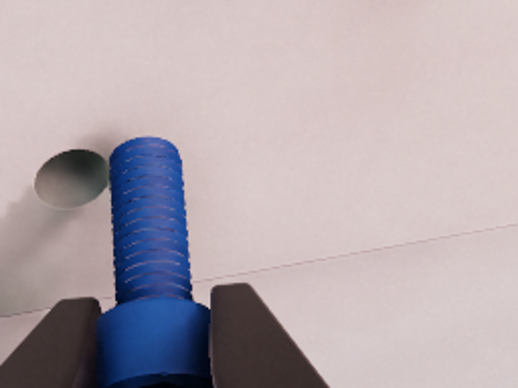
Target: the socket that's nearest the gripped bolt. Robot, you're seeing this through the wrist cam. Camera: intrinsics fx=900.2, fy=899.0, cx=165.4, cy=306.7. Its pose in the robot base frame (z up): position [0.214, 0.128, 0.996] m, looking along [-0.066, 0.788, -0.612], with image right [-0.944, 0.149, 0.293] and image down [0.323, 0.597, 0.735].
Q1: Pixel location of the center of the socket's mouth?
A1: (72, 180)
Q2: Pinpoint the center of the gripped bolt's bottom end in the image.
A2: (145, 158)
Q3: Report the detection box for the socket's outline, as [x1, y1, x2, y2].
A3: [35, 150, 109, 208]
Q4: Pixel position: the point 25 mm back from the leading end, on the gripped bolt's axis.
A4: (158, 365)
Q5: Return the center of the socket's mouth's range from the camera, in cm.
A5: 10.9 cm
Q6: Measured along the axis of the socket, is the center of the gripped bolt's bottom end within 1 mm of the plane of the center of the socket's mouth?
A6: no
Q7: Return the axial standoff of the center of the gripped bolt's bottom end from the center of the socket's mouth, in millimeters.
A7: 5.8 mm
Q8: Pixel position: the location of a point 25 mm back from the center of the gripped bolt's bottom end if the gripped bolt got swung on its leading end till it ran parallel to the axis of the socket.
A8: (219, 325)
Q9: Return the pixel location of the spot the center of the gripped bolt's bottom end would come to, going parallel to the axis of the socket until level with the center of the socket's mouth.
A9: (131, 126)
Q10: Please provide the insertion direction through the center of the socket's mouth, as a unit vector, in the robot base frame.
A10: [0.00, 0.00, -1.00]
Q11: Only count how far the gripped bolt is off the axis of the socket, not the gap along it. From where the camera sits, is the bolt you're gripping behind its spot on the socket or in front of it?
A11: In front
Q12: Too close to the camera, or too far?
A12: Too close.
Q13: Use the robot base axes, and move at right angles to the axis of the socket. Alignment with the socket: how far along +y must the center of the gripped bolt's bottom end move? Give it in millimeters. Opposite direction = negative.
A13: 5.1
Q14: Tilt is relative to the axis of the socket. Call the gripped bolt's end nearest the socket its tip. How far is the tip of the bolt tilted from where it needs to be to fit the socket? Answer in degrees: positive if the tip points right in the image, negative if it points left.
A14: +16°
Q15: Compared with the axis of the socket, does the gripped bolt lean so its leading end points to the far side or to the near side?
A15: near side
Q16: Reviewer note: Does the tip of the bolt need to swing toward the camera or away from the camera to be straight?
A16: The tip needs to swing 11° away from the camera.
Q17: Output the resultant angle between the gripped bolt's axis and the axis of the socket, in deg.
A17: 19 deg
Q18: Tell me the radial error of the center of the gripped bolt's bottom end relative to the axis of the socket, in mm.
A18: 9.8 mm
